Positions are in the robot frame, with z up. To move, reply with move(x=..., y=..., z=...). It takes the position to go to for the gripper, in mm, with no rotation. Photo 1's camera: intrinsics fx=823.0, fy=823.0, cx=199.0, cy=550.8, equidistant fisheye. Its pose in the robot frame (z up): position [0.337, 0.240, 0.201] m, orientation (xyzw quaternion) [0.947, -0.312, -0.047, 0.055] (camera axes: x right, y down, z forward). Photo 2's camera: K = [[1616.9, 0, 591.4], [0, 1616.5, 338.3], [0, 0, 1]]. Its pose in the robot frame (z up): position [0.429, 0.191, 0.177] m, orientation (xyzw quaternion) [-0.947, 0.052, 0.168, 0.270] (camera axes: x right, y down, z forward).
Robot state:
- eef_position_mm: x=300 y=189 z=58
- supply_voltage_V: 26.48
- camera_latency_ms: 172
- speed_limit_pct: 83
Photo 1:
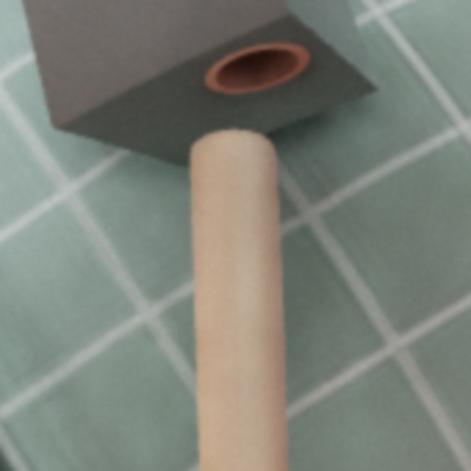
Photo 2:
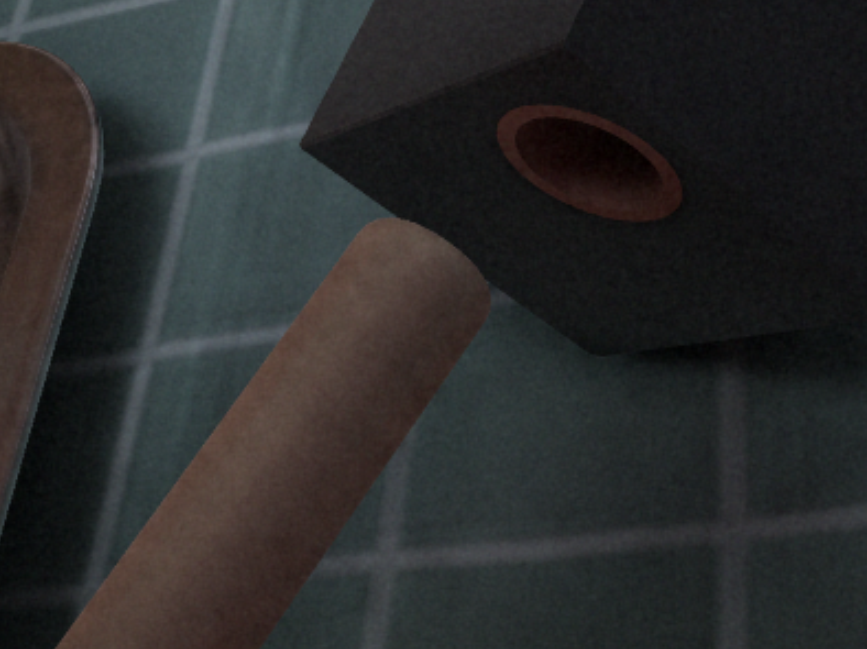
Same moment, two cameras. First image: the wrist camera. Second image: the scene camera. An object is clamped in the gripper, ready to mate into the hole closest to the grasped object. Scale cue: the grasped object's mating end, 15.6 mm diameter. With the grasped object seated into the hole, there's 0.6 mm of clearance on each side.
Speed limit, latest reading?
83%
